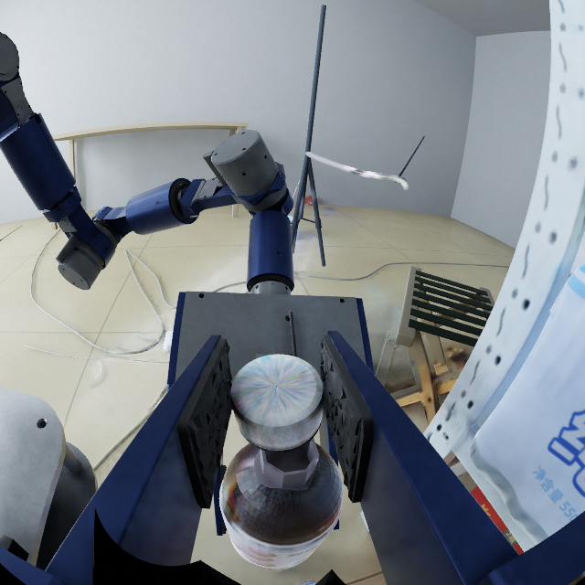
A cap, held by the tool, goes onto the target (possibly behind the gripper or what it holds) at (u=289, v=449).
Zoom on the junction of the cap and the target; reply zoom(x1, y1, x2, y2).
zoom(170, 360, 340, 530)
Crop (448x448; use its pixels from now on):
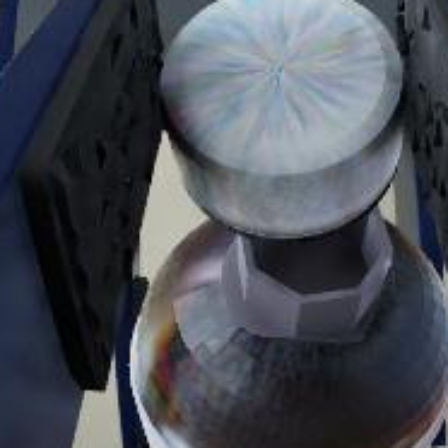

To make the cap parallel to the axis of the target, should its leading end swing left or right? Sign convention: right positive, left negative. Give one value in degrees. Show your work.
Leading end at (287, 143)
10 mm back along its center line: (283, 104)
If it were straight, that would be at (292, 98)
The difference has a component of 8.1 px left
At about 7.52 px/mm, that's 8.1 / 7.52 = 1.1 mm
Its top leans asin(1.1 / 10) = 6° that way, so its leading end points right
Final answer: -6

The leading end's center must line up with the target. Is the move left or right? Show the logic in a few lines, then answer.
Leading end at (287, 143), target at (315, 236)
Gap along the axis ≈ 27.1 mm
Pushed straight on, it lands at (277, 238)
Its miss has a component of 37.4 px left
Scale that way ≈ 5.98 px/mm
Offset = 37.4 / 5.98 = 6.3 mm
Final answer: Right

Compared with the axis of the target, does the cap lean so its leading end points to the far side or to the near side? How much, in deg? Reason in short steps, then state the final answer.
Leading end at (287, 143)
10 mm back along its center line: (283, 104)
If it were straight, that would be at (292, 98)
The difference has a component of 6.5 px to the near side
At about 5.57 px/mm, that's 6.5 / 5.57 = 1.2 mm
Its top leans asin(1.2 / 10) = 7° that way, so its leading end points to the far side
Final answer: Far side, 7°

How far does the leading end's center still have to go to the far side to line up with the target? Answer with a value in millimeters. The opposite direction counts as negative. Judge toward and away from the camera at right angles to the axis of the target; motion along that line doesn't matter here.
1.5

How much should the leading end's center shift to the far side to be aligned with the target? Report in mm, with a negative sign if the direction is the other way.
1.5
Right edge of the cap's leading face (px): (400, 151)
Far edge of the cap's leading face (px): (300, 57)
